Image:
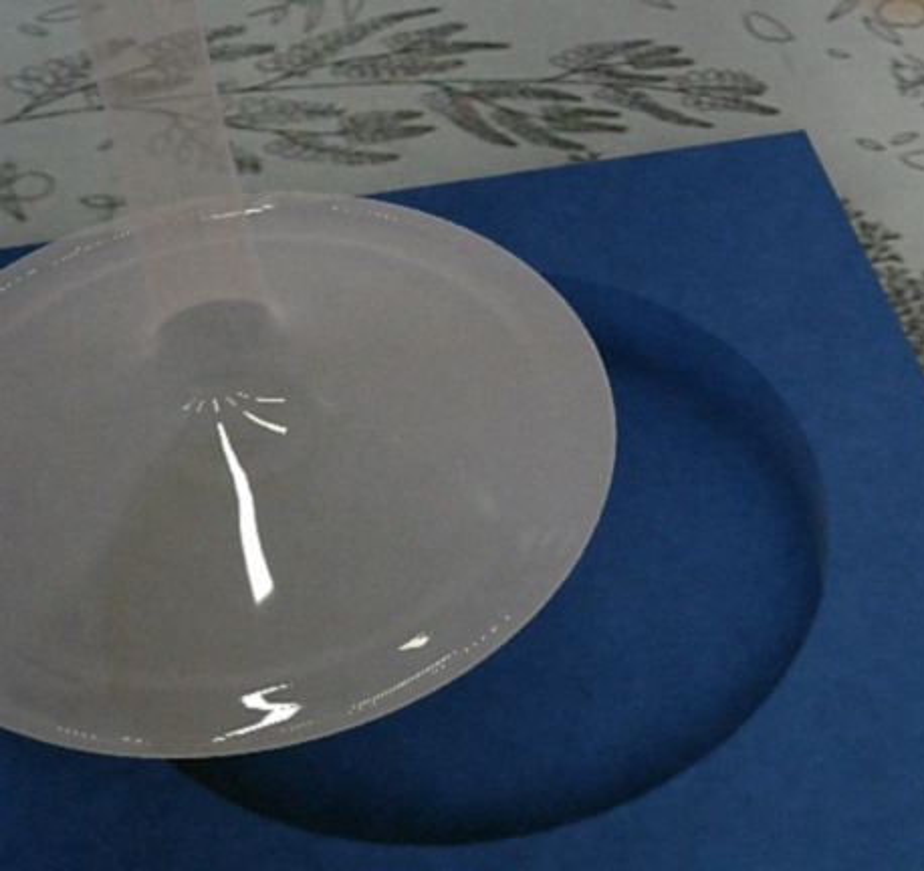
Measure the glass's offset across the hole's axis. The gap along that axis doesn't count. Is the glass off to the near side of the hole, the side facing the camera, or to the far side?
far
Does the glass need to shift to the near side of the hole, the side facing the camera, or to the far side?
near
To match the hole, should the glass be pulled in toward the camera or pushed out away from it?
Pulled in
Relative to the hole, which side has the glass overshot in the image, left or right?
Left
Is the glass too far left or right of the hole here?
left
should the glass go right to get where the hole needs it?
yes
